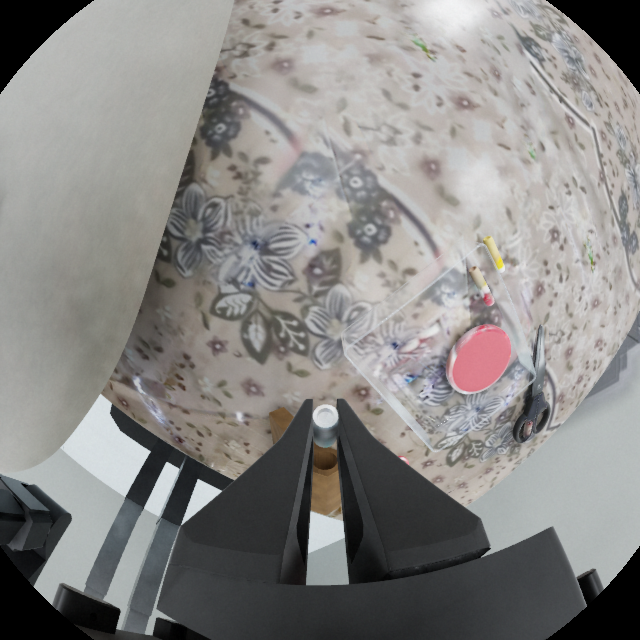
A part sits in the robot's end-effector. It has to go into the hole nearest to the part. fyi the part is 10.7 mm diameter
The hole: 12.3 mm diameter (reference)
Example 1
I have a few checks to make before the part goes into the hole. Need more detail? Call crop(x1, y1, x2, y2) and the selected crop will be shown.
crop(260, 360, 400, 500)
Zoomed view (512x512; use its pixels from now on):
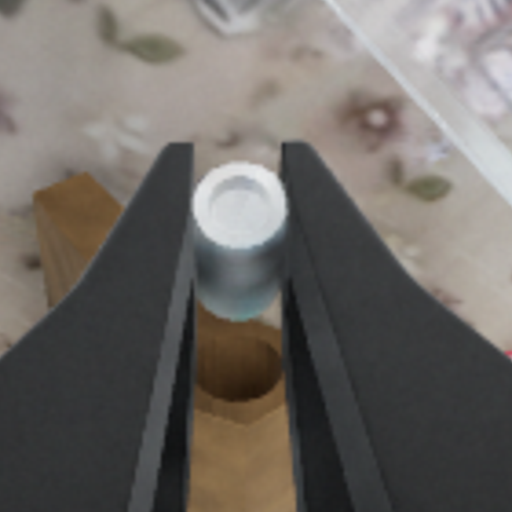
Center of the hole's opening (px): [236, 367]
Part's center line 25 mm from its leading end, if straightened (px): [240, 127]
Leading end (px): [236, 282]
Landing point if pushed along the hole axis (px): [234, 365]
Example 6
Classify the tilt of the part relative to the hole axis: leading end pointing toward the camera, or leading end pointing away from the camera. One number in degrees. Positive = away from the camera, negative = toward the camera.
28
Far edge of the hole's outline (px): [237, 333]
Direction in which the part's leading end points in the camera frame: [0.01, 0.66, 0.75]
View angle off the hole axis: 39 degrees
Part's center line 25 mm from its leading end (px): [239, 216]
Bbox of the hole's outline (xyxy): [191, 334, 282, 401]
